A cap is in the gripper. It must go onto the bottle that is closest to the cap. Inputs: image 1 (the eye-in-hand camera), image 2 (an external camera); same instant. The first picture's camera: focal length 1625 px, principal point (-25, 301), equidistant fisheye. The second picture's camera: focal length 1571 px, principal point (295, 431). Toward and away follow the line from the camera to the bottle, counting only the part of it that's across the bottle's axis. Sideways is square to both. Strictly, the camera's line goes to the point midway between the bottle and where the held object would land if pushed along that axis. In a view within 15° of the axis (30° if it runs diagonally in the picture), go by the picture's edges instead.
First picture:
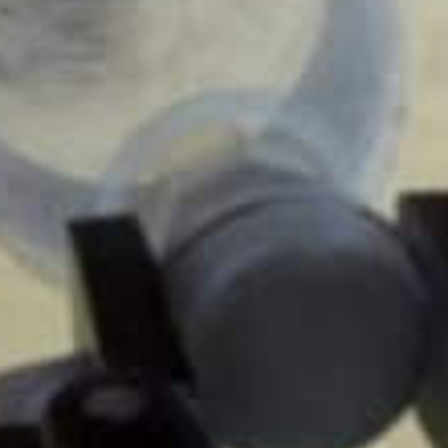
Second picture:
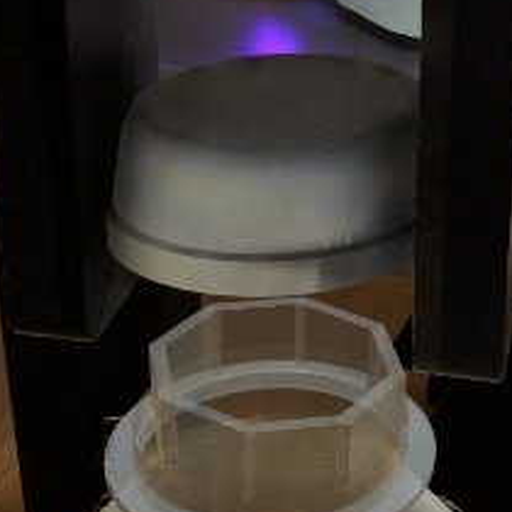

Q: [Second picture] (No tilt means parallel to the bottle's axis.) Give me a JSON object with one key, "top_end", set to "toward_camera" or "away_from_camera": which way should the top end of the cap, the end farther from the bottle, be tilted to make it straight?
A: {"top_end": "toward_camera"}
